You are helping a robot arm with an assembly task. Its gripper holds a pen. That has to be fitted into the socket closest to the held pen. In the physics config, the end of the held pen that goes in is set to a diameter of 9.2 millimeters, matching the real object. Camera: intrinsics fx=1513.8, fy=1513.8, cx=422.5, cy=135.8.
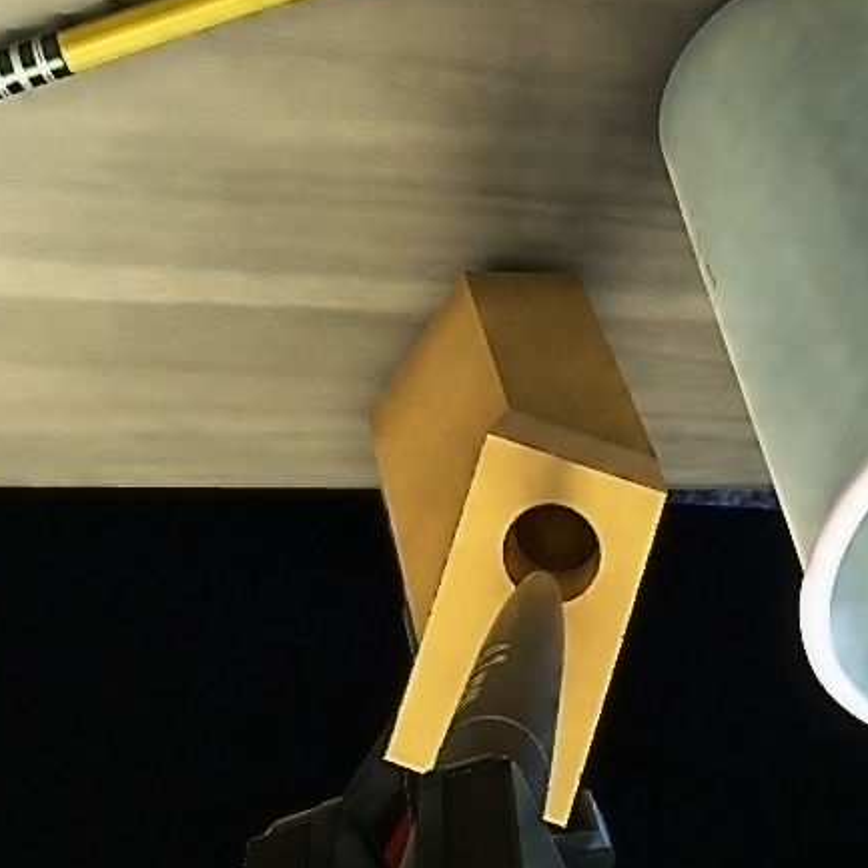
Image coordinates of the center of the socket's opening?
(551, 553)

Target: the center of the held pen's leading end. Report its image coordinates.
(540, 589)

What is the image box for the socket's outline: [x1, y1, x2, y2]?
[502, 503, 600, 604]

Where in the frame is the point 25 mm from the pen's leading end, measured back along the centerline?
(527, 639)

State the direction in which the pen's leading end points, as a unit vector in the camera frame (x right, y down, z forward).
[0.14, 0.05, 0.99]

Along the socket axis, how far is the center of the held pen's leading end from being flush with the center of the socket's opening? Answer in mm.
Can't tell exactly from nearly end-on: probably 0 to 17 mm. A side view would help.

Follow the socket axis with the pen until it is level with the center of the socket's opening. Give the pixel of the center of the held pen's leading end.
(540, 588)

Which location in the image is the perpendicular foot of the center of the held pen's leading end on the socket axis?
(551, 555)

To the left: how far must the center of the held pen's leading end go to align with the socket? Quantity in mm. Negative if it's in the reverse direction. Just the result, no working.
-1.5

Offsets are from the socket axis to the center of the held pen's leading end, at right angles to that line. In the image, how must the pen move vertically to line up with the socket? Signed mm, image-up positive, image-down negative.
+4.7 mm

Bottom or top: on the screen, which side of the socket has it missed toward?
bottom

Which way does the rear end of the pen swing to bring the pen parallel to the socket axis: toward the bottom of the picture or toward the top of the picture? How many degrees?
3.3 degrees up

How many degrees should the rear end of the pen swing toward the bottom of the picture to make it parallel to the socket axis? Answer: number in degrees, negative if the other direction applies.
-3.3

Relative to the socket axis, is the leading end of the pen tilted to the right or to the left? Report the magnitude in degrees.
1.0 degrees right
